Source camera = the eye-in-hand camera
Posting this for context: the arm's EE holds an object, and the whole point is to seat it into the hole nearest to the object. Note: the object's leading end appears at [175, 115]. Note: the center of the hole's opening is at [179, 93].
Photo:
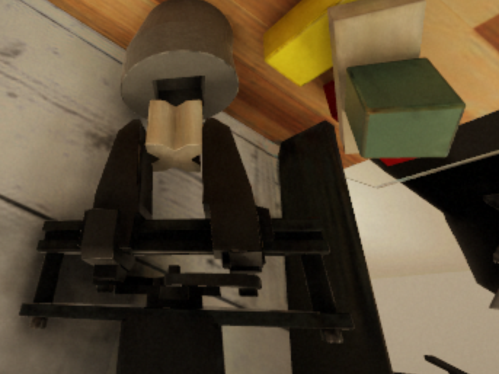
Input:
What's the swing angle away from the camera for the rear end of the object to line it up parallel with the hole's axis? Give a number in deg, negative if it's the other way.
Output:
5

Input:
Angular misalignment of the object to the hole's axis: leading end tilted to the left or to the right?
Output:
Right

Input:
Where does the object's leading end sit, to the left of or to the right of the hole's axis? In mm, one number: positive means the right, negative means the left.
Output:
-2.8

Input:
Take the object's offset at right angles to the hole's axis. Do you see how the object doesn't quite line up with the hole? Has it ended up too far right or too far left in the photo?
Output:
It's ended up too far left.

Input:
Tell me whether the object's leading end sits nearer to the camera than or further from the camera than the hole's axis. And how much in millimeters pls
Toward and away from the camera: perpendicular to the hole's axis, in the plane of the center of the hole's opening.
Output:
6.2 mm nearer

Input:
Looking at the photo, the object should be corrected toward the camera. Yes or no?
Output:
No

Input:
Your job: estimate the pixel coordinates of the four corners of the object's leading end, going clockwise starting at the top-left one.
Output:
[149, 98], [201, 99], [198, 130], [153, 129]

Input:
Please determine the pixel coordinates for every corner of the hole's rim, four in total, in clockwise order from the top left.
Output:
[151, 79], [205, 75], [204, 106], [157, 109]

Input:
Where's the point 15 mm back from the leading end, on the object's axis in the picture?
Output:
[175, 141]

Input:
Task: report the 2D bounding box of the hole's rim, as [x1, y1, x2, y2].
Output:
[151, 75, 205, 109]

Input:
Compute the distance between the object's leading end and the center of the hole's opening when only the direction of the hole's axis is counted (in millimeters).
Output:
18.2

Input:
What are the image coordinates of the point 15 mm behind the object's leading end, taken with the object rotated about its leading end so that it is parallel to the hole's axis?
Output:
[177, 142]

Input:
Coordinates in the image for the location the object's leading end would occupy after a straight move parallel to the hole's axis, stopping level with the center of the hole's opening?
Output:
[174, 87]
